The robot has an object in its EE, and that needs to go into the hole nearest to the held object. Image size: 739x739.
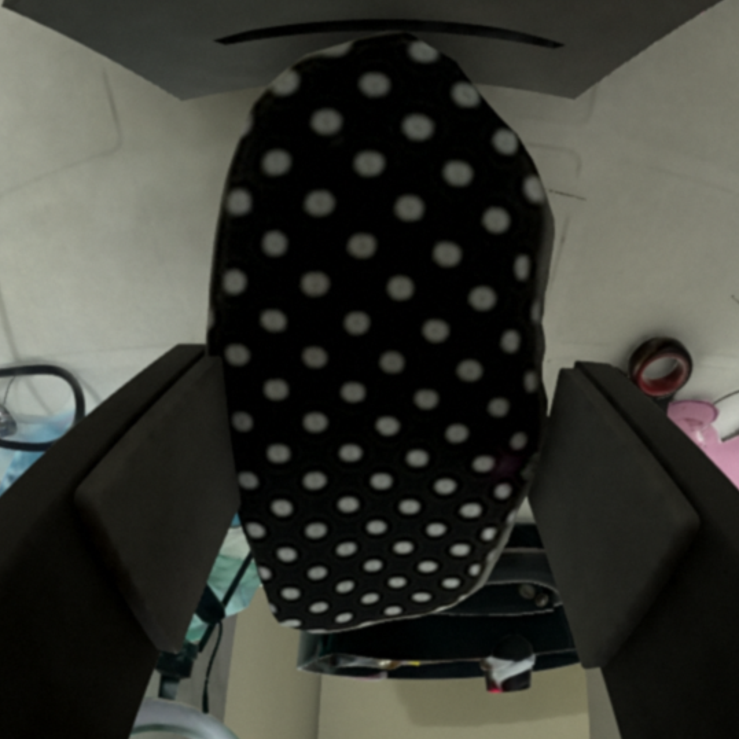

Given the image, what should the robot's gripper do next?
Tilt the object's rear end 7 degrees to the near side, pivoting on its leading end. Then guide it straight in.
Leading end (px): [388, 32]
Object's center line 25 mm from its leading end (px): [382, 208]
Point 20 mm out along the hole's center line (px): [386, 159]
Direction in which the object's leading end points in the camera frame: [0.03, -0.88, -0.48]
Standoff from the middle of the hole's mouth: 1.3 mm
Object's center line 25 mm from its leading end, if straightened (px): [384, 207]
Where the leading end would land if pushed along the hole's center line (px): [388, 25]
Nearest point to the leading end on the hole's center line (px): [389, 32]
